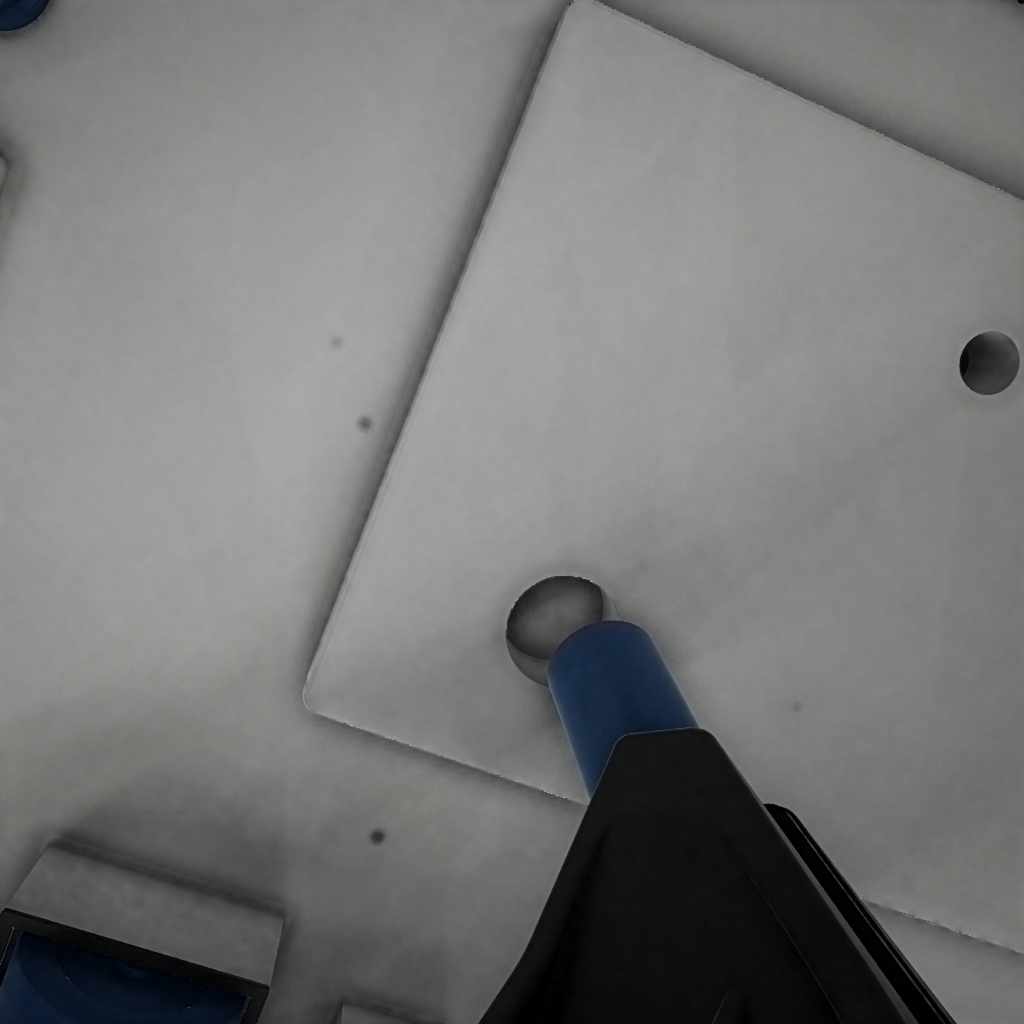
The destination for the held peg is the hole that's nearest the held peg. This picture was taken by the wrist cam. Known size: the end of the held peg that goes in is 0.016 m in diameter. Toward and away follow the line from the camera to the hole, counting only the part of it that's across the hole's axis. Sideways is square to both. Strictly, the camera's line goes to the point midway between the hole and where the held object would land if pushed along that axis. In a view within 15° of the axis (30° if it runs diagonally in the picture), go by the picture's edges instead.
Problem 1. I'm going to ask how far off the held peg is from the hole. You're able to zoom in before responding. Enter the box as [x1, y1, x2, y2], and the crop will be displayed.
[430, 520, 770, 860]
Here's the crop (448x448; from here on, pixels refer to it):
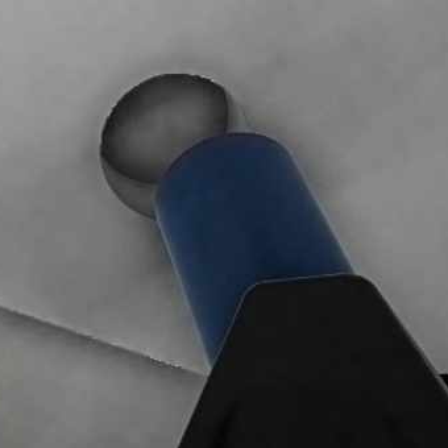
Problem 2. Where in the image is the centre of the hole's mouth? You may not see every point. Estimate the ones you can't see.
[176, 148]
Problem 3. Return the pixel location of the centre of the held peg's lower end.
[226, 192]
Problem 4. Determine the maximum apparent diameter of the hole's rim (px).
152 px
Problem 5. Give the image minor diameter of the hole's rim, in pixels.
144 px
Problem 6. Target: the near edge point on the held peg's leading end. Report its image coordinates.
[195, 140]
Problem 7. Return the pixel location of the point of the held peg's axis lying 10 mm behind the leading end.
[253, 252]
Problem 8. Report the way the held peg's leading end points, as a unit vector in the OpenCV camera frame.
[-0.19, -0.48, 0.86]
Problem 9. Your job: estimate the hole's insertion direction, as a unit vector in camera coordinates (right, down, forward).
[-0.10, -0.16, 0.98]
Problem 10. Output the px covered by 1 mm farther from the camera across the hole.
8.7
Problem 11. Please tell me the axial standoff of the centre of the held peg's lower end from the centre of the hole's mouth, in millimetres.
7.0 mm
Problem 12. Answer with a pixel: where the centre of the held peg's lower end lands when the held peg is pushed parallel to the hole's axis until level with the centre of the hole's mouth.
[215, 172]
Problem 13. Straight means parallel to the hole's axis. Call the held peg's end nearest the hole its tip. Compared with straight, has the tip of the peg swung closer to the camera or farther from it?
closer
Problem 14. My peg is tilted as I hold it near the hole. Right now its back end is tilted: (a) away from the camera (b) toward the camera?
a
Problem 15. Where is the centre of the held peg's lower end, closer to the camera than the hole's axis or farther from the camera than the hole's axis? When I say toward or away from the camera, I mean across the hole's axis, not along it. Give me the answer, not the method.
Farther
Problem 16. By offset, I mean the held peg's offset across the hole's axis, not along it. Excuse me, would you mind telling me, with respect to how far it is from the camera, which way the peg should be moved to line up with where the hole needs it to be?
Nearer the camera
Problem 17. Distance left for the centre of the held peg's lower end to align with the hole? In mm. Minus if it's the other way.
2.4
